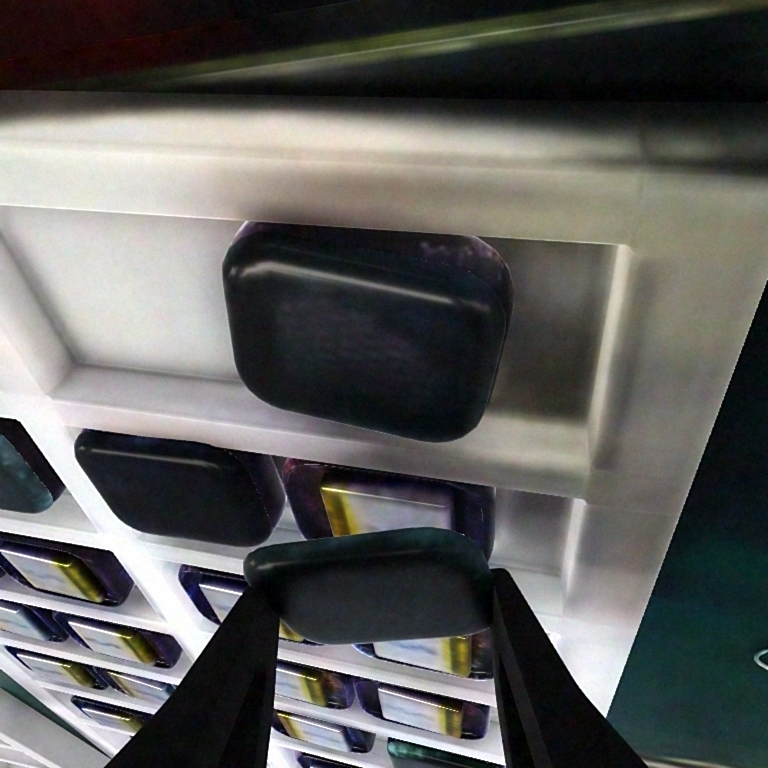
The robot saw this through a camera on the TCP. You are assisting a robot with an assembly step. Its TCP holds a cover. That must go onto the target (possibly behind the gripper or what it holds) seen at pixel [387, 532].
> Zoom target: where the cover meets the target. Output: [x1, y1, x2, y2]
[140, 338, 570, 768]
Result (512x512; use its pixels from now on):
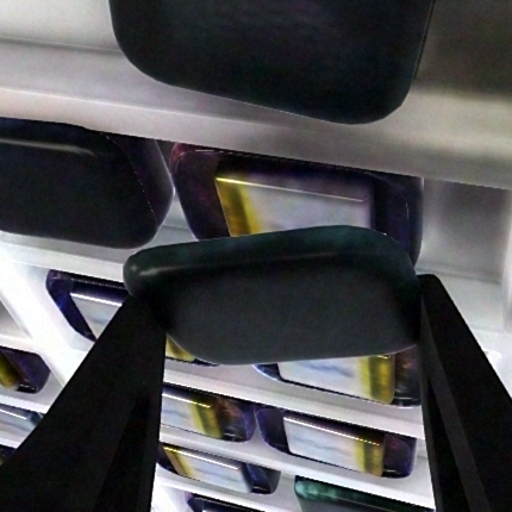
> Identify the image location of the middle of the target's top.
x=295, y=231
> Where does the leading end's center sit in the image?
x=280, y=296
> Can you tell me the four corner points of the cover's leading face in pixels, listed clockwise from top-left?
x=99, y=252, x=393, y=216, x=442, y=337, x=197, y=356
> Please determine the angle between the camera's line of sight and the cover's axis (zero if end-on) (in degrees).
63 degrees
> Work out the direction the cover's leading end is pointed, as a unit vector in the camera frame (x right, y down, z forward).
[0.06, -0.71, 0.70]
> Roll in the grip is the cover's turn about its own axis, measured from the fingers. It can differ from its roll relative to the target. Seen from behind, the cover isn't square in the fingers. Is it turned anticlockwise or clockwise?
anticlockwise
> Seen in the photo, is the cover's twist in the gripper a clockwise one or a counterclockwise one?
It's a counterclockwise twist.
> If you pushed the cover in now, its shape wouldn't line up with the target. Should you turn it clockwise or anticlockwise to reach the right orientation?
Turn it clockwise.
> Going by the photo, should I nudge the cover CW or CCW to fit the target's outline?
Nudge it 12° CW.
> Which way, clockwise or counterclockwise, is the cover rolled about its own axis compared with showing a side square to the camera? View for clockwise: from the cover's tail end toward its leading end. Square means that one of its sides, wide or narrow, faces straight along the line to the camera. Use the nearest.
Counterclockwise
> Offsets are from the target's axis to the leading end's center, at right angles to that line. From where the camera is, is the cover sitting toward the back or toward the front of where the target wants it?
front
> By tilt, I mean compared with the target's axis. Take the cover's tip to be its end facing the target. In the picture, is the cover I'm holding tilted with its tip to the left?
Yes
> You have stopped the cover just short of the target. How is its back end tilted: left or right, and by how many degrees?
Right, 10°
